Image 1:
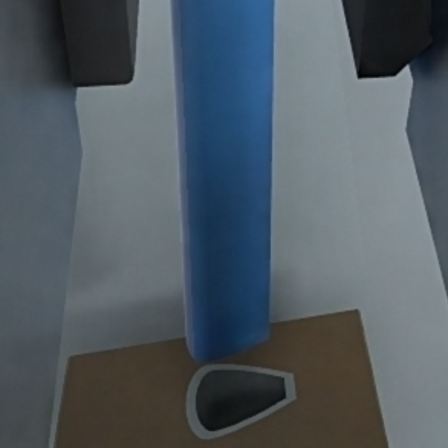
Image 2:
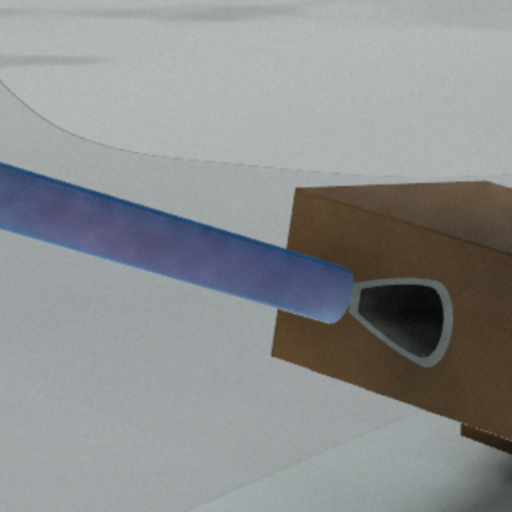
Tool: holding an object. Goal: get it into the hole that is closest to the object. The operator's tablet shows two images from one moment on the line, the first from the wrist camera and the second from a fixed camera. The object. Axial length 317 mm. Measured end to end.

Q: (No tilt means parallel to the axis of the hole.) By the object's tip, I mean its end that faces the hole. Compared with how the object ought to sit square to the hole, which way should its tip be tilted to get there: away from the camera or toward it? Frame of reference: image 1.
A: Toward it
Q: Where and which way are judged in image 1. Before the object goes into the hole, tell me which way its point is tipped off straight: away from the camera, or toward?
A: Away
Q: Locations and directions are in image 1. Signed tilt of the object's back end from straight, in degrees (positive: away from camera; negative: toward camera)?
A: -14.1°
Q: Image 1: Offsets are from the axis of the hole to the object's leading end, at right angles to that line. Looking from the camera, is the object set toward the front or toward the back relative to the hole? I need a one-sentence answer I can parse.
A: It is set toward the front.
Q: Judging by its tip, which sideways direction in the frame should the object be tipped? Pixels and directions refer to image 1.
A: Right
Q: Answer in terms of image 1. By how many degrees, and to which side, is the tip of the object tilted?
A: 4.5° to the left
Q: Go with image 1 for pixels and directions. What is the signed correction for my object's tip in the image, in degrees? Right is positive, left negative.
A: 4.5°
